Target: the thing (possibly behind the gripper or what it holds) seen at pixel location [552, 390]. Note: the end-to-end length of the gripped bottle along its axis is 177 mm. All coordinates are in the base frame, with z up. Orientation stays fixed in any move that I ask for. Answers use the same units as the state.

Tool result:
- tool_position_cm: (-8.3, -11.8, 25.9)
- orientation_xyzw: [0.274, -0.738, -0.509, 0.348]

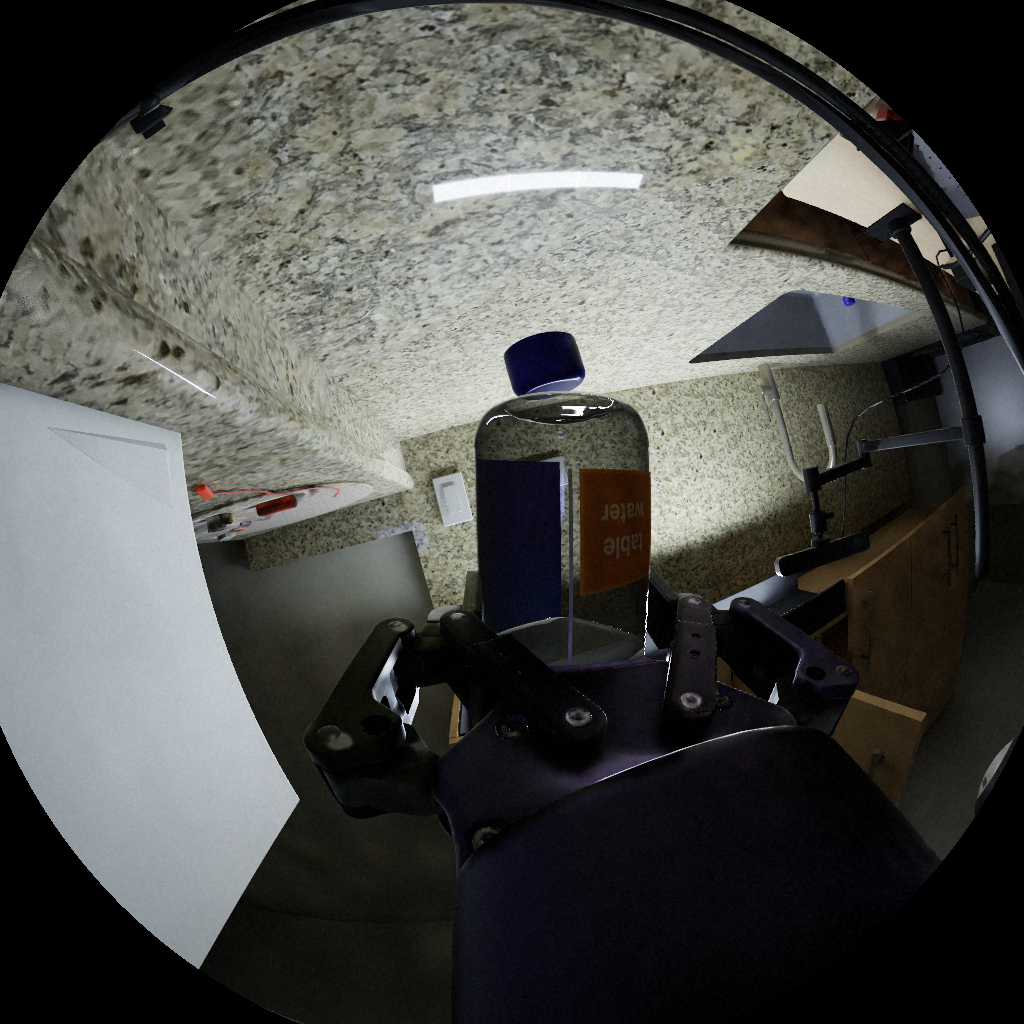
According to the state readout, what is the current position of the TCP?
(-8.3, -11.8, 25.9)

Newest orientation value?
[0.274, -0.738, -0.509, 0.348]
